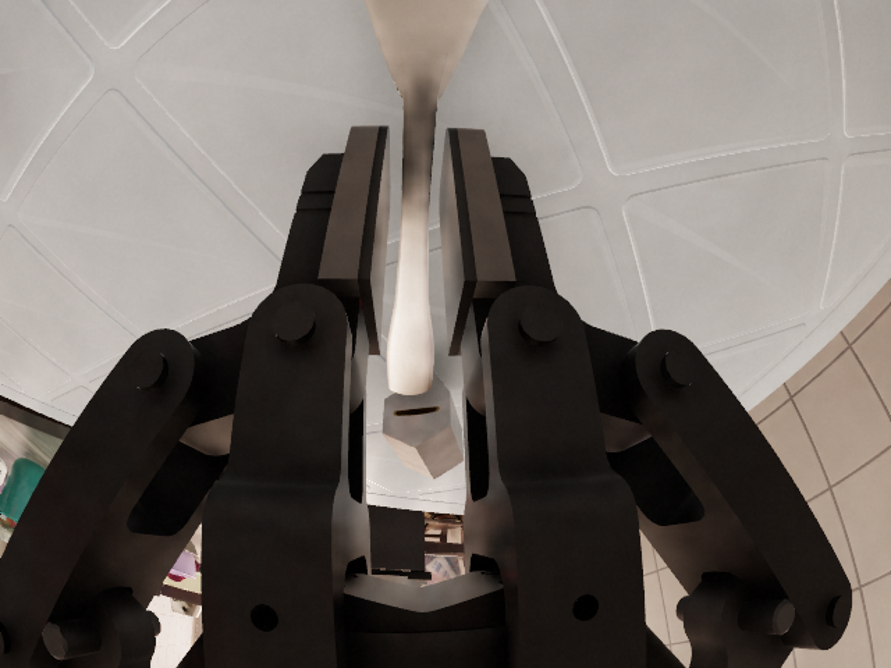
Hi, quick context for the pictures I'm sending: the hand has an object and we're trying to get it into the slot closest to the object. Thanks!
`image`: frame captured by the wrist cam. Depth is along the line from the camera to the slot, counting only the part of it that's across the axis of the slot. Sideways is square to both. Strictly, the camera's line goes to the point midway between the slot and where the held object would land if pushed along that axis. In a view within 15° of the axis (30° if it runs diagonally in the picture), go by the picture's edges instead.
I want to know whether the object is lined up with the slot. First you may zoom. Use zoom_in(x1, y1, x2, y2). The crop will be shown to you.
zoom_in(310, 280, 480, 450)
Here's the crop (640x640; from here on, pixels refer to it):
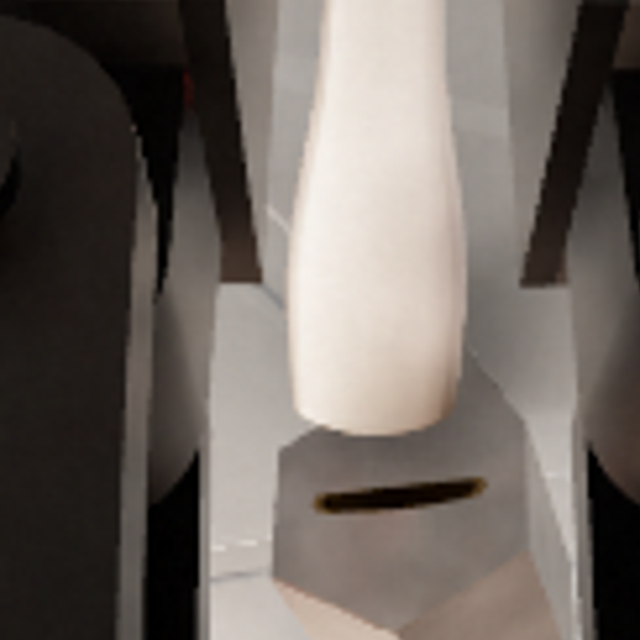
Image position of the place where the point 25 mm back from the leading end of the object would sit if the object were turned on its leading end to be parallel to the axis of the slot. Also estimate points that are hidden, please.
(310, 286)
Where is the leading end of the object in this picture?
(375, 430)
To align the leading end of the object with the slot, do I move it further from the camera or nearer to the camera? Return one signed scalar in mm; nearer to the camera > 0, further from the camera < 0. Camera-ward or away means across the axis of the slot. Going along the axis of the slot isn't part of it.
4.0
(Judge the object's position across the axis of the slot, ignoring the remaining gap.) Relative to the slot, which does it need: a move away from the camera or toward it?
toward
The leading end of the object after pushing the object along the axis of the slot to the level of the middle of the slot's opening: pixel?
(392, 467)
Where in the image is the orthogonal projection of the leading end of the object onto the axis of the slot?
(380, 461)
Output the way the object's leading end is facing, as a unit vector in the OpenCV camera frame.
[-0.07, 0.55, 0.84]
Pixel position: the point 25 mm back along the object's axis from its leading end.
(372, 316)
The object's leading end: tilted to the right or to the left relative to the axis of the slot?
Left
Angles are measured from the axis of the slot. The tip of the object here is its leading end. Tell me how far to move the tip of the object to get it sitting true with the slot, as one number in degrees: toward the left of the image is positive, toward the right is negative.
-9.4°
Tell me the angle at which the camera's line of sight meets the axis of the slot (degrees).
33.7°
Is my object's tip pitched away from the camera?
Yes.
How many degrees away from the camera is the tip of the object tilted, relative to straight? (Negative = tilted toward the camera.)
13.5°
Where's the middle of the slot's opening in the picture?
(398, 497)
